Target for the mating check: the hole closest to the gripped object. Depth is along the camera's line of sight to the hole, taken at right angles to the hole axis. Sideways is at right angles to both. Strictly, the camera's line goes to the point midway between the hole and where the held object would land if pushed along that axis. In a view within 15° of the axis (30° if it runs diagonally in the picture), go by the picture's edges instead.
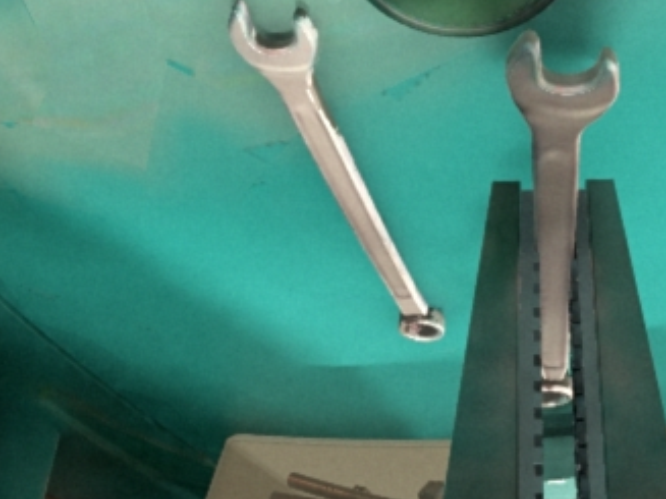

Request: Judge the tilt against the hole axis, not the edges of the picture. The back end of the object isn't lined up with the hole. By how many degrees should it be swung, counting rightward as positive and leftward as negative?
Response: -7°
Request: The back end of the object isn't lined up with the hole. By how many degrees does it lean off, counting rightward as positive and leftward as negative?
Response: +7°
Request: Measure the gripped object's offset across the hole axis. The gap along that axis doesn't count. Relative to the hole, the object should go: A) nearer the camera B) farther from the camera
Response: A
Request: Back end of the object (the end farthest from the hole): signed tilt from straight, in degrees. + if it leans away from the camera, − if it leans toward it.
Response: -4°
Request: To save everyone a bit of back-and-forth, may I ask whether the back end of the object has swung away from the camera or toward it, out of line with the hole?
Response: Toward
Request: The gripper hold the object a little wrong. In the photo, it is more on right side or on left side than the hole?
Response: Right side
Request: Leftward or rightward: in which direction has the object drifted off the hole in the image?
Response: Rightward
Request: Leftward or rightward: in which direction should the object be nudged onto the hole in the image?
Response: Leftward
